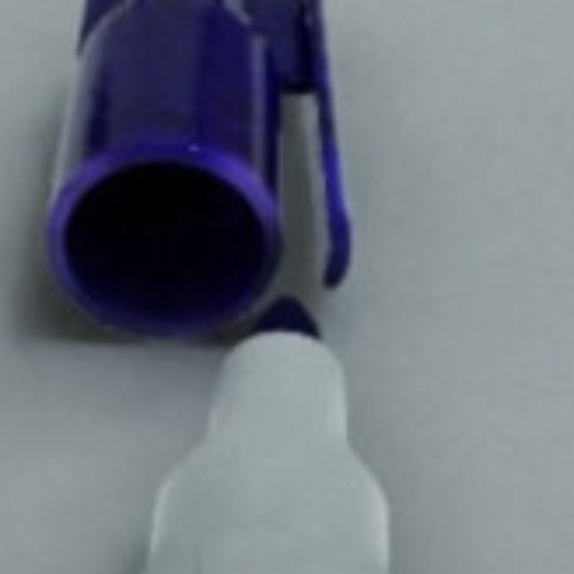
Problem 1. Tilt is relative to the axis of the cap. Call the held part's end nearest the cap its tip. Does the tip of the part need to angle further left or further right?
Further left
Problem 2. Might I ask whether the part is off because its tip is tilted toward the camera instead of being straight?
Yes
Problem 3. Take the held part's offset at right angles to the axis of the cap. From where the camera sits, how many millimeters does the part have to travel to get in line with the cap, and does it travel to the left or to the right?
7.8 mm, to the left
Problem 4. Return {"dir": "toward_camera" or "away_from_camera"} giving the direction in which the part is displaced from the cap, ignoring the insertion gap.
{"dir": "toward_camera"}
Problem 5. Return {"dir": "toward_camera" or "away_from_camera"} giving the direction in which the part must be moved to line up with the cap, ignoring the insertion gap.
{"dir": "away_from_camera"}
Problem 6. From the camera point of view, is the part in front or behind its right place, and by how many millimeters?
In front, 4.1 mm
